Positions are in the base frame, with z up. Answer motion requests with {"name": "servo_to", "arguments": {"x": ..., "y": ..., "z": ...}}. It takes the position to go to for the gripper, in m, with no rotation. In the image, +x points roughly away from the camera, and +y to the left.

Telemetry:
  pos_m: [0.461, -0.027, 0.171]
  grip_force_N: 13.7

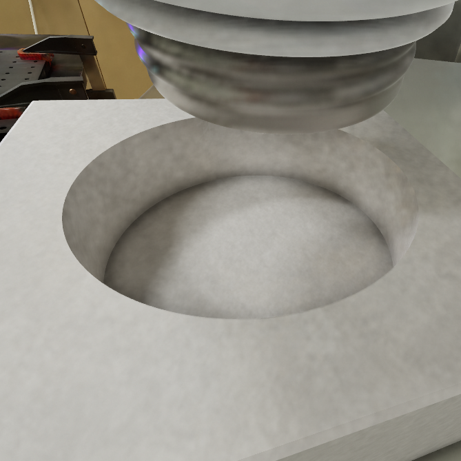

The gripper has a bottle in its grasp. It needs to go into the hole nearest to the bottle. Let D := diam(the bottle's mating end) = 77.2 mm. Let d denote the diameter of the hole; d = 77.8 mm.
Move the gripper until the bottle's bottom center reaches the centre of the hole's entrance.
{"name": "servo_to", "arguments": {"x": 0.445, "y": -0.024, "z": 0.149}}
